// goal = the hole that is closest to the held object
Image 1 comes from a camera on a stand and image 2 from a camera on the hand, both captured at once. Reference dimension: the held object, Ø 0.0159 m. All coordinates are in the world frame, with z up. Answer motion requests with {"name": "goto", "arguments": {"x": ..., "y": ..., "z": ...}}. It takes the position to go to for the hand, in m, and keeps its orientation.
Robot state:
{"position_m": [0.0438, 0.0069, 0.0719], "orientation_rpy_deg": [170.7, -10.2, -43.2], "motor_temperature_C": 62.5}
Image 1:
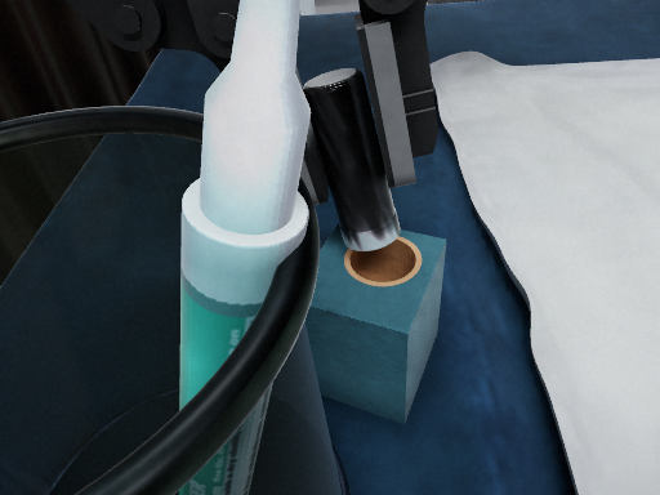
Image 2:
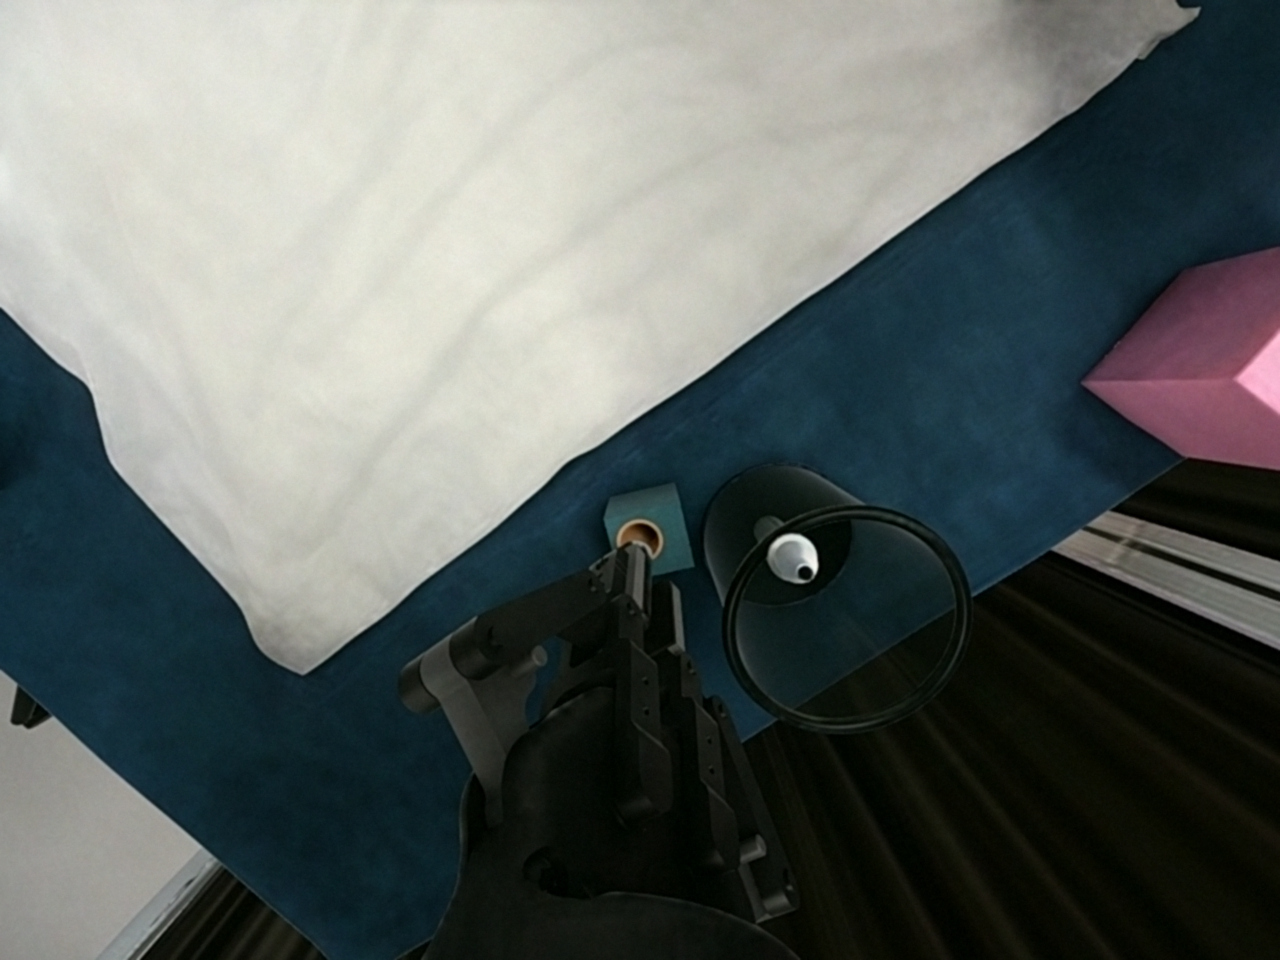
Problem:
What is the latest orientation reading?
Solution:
[170.7, -10.2, -43.2]
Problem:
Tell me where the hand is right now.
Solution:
[0.0438, 0.0069, 0.0719]
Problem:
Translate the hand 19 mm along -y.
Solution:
{"name": "goto", "arguments": {"x": 0.0438, "y": -0.0121, "z": 0.0719}}
